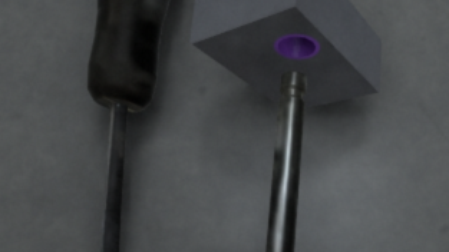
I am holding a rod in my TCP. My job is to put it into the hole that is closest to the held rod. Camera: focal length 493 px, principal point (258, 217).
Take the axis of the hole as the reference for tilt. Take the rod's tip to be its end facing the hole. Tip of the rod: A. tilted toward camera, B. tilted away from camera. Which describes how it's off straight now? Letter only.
B

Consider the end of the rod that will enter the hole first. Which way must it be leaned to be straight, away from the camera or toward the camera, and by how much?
Toward the camera, 4°
